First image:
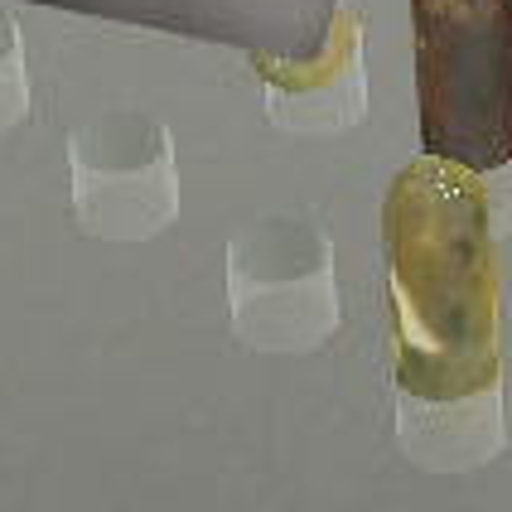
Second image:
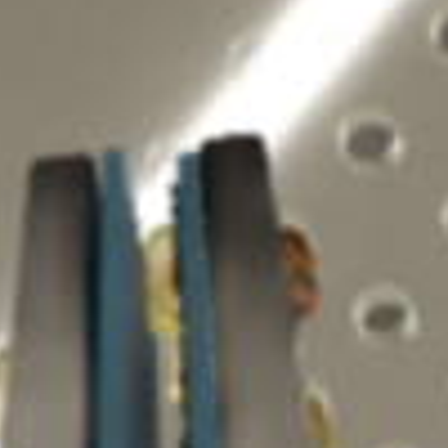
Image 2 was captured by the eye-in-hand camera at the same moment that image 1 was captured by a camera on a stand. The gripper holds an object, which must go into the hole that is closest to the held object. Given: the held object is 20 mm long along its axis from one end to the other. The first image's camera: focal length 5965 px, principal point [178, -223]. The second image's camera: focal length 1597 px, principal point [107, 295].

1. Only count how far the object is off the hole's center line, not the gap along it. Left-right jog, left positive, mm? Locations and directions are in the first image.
2.2 mm
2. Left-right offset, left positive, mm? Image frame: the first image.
-2.2 mm
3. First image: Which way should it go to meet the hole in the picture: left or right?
Left
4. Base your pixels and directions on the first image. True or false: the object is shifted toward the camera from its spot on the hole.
True
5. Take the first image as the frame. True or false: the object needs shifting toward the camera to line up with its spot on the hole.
False
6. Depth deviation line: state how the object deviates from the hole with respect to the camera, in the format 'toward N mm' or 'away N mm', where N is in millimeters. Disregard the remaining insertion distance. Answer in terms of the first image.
toward 0.9 mm
